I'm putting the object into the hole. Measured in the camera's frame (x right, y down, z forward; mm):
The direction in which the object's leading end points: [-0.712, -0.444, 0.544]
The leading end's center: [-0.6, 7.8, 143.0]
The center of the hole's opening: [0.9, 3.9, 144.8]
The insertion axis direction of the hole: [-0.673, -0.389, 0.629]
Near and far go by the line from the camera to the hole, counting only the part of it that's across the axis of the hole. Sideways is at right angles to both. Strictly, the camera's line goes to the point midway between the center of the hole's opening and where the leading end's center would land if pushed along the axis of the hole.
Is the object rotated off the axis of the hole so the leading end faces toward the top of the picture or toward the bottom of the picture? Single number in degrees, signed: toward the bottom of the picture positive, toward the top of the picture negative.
-1
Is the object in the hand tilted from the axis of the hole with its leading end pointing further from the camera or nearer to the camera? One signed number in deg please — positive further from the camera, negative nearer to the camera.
-6
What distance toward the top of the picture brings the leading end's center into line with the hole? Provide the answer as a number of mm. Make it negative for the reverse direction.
4.1
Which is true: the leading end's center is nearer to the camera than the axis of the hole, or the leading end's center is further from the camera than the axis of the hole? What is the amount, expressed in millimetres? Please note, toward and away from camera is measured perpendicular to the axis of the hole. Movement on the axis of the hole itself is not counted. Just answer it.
nearer, 0.7 mm
